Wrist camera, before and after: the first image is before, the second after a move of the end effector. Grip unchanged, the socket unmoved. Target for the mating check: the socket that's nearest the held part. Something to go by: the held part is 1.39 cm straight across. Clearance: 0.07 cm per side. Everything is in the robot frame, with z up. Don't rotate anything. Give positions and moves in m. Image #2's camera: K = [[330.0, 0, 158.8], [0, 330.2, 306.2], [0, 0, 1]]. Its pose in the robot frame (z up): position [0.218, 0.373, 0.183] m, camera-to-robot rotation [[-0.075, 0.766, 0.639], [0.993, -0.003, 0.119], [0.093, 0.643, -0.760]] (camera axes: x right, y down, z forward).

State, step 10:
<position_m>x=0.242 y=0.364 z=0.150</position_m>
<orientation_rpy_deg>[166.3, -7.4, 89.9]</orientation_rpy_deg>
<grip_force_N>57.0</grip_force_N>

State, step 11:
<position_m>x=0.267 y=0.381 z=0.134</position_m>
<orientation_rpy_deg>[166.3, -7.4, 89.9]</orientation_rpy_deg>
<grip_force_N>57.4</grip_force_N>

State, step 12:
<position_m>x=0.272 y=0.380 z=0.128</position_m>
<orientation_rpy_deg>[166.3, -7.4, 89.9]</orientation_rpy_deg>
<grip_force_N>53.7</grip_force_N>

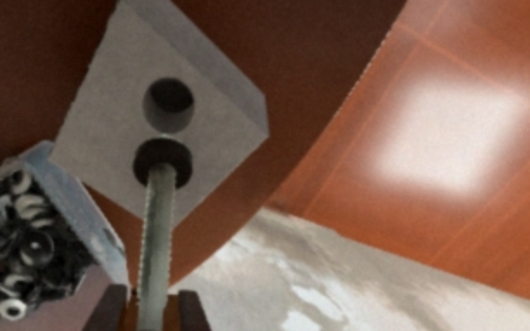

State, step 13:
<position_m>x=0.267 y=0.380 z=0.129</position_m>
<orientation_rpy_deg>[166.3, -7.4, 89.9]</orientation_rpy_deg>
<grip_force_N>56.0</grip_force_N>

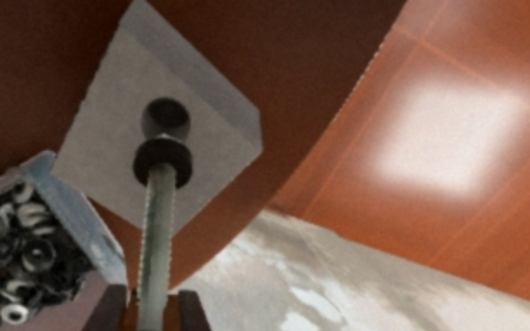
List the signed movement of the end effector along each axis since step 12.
x=-0.005 y=0.000 z=0.001

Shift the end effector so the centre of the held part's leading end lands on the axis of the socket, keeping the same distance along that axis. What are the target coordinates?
x=0.275 y=0.378 z=0.127

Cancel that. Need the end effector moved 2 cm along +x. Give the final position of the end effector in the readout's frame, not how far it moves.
x=0.287 y=0.380 z=0.129
